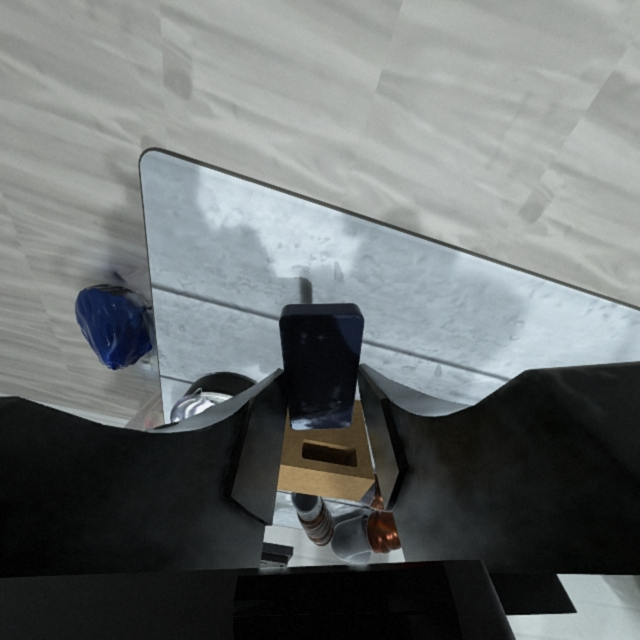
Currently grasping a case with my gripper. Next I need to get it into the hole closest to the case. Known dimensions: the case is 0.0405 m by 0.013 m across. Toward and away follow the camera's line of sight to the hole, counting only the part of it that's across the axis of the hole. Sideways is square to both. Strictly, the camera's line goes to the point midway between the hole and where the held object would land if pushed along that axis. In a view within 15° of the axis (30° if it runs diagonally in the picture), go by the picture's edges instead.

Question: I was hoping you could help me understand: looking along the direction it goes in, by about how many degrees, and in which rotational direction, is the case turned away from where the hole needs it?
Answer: 3° counterclockwise

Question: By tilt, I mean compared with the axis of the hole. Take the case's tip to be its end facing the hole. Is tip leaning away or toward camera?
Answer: away

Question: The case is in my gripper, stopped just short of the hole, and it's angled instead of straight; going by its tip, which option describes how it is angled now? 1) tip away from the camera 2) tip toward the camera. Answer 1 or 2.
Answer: 1

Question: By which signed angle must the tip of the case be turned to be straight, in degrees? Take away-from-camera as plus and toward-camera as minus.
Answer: -7°

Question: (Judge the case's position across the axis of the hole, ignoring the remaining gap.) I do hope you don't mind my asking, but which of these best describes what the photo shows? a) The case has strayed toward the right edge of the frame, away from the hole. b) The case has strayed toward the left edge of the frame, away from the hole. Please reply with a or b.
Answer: b

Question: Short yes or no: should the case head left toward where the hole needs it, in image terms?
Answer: No

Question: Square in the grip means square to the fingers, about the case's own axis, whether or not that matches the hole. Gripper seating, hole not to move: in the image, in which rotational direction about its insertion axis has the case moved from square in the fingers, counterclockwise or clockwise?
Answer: Counterclockwise

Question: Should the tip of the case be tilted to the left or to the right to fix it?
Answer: The tip should be tilted to the left.
